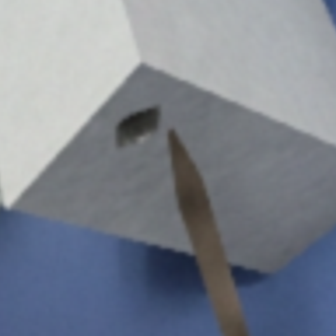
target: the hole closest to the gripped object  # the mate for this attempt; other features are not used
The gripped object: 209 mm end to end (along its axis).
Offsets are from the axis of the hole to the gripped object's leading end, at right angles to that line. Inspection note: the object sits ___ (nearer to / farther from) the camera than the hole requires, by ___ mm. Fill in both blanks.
Nearer to, 3 mm
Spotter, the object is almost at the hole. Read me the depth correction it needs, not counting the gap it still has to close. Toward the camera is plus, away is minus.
-3 mm
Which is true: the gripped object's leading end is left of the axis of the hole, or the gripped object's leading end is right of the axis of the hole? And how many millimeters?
right, 4 mm
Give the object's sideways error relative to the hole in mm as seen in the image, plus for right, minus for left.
+4 mm
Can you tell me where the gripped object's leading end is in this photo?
[170, 131]
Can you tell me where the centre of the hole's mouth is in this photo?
[138, 127]
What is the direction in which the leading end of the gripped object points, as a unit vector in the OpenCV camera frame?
[-0.28, -0.84, 0.47]
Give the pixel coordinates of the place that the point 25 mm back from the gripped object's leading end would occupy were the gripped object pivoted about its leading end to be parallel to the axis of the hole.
[222, 289]
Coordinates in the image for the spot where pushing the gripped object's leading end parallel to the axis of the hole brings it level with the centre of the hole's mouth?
[162, 106]
